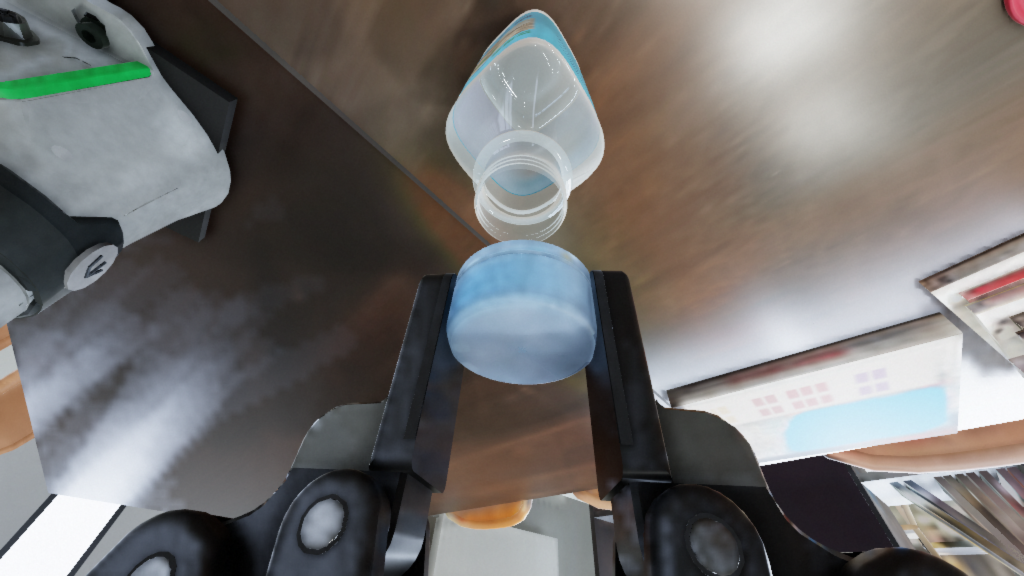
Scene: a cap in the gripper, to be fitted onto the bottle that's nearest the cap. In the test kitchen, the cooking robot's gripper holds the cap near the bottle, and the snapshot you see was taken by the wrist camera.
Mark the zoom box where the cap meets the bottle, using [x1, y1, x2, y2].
[350, 60, 660, 370]
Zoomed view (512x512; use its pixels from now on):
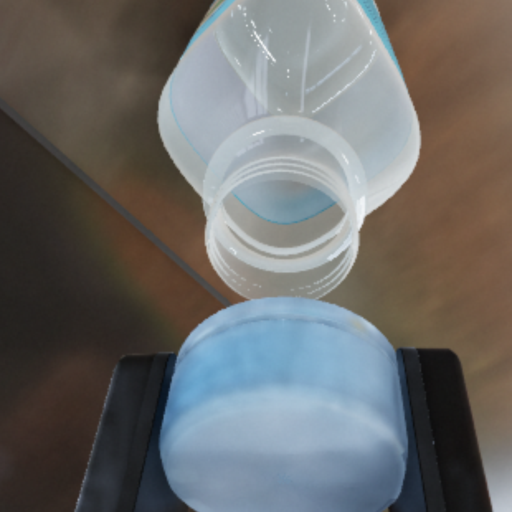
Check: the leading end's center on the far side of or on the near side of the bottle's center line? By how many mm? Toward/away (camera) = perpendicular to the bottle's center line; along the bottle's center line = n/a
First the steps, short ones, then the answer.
Leading end at (287, 383), bottle at (281, 247)
Gap along the axis ≈ 30.3 mm
Pushed straight on, it lands at (292, 260)
Its miss has a component of 12.6 px to the far side
Scale that way ≈ 4.9 px/mm
Offset = 12.6 / 4.9 = 2.6 mm
So: 2.6 mm to the far side
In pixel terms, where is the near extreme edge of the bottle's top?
(284, 172)
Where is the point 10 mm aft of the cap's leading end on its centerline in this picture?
(284, 441)
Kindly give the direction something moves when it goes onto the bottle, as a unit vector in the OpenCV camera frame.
[0.06, -0.71, 0.70]
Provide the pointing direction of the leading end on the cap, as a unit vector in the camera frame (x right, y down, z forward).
[0.06, -0.72, 0.69]
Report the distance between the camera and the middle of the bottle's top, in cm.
9.7 cm
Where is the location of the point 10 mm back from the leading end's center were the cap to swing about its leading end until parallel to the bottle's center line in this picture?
(284, 440)
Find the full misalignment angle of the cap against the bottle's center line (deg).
1
